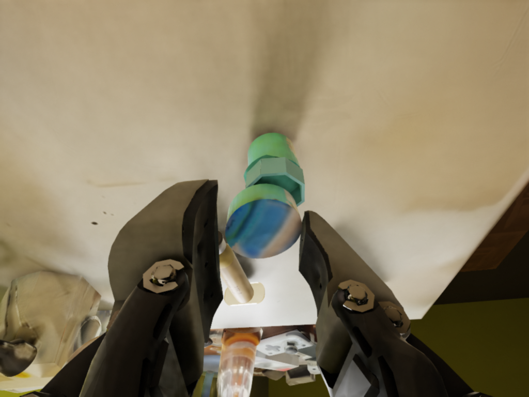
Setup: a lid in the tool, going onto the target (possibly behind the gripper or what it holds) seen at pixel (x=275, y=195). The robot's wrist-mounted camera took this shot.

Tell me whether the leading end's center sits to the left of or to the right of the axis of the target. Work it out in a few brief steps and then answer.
Leading end at (261, 214), target at (275, 195)
Gap along the axis ≈ 6.1 mm
Pushed straight on, it lands at (262, 204)
Its miss has a component of 13.7 px to the left
Scale that way ≈ 2.16 px/mm
Offset = 13.7 / 2.16 = 6.3 mm
Final answer: left
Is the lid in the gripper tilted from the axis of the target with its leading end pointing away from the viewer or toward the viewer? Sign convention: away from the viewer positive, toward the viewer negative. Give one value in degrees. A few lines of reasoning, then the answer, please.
Leading end at (261, 214)
10 mm back along its center line: (261, 227)
If it were straight, that would be at (261, 232)
The difference has a component of 3.8 px toward the viewer
At about 1.41 px/mm, that's 3.8 / 1.41 = 2.7 mm
Its rear end leans asin(2.7 / 10) = 16° that way, so its leading end points away from the viewer
Final answer: +16
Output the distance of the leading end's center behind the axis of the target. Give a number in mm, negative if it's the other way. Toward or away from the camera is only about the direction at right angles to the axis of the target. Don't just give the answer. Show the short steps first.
Leading end at (261, 214), target at (275, 195)
Gap along the axis ≈ 6.1 mm
Pushed straight on, it lands at (262, 204)
Its miss has a component of 8.5 px away from the viewer
Scale that way ≈ 1.48 px/mm
Offset = 8.5 / 1.48 = 5.7 mm
Final answer: +5.7
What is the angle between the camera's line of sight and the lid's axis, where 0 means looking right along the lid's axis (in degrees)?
34
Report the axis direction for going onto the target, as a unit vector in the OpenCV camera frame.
[0.00, -0.73, 0.69]
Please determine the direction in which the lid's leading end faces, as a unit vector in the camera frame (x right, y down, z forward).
[-0.01, -0.52, 0.86]
